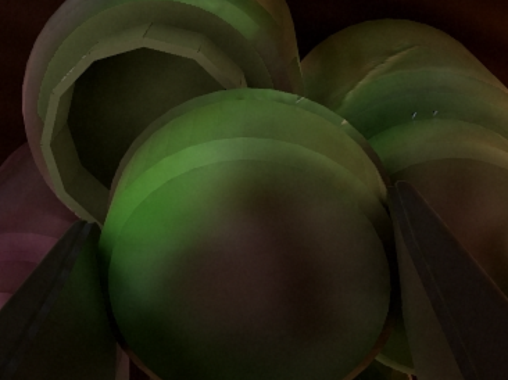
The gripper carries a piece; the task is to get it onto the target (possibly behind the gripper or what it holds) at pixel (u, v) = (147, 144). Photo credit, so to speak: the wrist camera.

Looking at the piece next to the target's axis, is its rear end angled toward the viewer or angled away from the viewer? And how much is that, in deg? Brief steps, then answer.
Leading end at (250, 224)
10 mm back along its center line: (249, 260)
If it were straight, that would be at (249, 252)
The difference has a component of 8.3 px away from the viewer
At about 7.46 px/mm, that's 8.3 / 7.46 = 1.1 mm
Its rear end leans asin(1.1 / 10) = 6° that way, so its leading end points toward the viewer
Answer: 6° away
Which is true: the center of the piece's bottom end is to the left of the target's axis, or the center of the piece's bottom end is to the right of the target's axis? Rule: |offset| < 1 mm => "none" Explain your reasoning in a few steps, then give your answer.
Leading end at (250, 224), target at (147, 144)
Gap along the axis ≈ 14.3 mm
Pushed straight on, it lands at (252, 191)
Its miss has a component of 112.2 px to the right
Scale that way ≈ 6.75 px/mm
Offset = 112.2 / 6.75 = 16.6 mm
Answer: Right
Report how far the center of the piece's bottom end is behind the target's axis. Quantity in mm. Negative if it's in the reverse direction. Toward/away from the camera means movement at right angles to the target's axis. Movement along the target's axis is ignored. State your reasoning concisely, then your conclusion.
Leading end at (250, 224), target at (147, 144)
Gap along the axis ≈ 14.3 mm
Pushed straight on, it lands at (252, 191)
Its miss has a component of 24.7 px away from the viewer
Scale that way ≈ 6.45 px/mm
Offset = 24.7 / 6.45 = 3.8 mm
Answer: 3.8
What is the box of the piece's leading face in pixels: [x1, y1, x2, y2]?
[107, 88, 396, 348]
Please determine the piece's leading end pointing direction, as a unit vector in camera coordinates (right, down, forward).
[0.07, -0.33, 0.94]
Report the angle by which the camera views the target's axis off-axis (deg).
17
